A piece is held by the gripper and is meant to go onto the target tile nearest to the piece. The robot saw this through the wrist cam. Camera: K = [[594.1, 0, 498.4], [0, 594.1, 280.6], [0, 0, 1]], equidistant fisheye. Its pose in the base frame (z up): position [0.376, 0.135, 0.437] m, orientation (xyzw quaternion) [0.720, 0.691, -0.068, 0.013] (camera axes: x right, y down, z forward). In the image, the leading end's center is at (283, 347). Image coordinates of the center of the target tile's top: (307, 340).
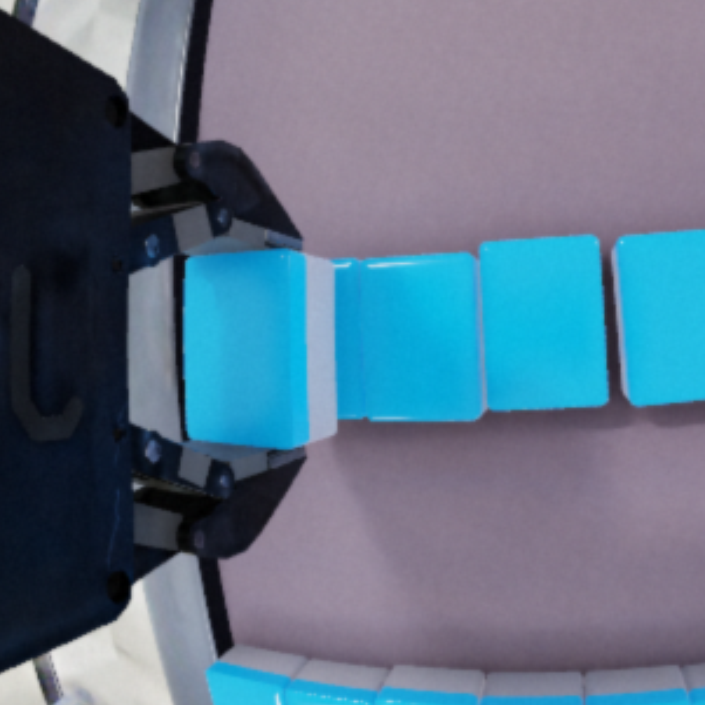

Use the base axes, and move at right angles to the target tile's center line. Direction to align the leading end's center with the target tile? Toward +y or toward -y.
+y
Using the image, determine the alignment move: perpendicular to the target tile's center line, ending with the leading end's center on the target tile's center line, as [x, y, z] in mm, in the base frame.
[-2.1, 1.9, 0.0]
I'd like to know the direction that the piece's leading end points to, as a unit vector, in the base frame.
[0.02, 0.08, -1.00]
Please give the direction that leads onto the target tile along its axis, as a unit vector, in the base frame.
[0.00, 0.00, -1.00]
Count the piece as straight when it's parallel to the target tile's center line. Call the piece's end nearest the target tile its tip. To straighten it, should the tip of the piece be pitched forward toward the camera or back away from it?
The tip should be pitched back away from the camera.
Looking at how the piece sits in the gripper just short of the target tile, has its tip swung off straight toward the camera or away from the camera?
Its tip has swung 4° toward the camera.
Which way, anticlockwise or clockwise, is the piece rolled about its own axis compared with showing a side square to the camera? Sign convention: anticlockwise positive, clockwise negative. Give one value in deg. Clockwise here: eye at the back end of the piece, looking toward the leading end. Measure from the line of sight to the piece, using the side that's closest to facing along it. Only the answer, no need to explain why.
-1
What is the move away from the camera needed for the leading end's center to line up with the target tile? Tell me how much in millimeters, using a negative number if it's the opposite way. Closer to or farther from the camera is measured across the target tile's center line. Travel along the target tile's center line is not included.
-2.0
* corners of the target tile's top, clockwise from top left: (257, 263), (357, 257), (363, 420), (262, 417)
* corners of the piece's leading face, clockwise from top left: (236, 266), (336, 260), (339, 435), (239, 428)
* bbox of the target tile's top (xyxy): [257, 257, 363, 420]
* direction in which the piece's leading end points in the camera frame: [0.19, 0.09, 0.98]
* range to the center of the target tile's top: 19.4 cm
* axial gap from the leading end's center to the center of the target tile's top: 12.7 mm
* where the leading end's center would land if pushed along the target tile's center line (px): (301, 346)
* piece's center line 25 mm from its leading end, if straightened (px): (241, 350)
